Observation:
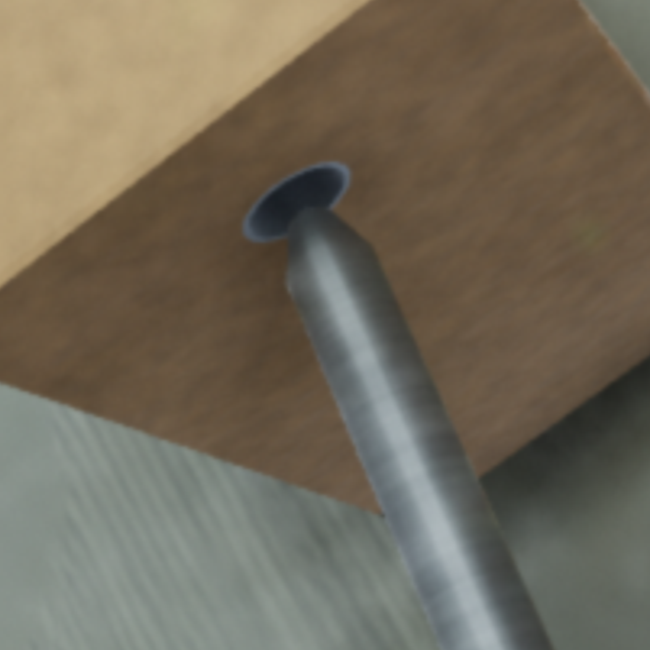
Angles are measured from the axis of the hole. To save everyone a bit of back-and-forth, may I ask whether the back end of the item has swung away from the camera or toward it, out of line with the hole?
Toward

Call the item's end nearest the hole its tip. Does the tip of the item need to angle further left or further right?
Further left
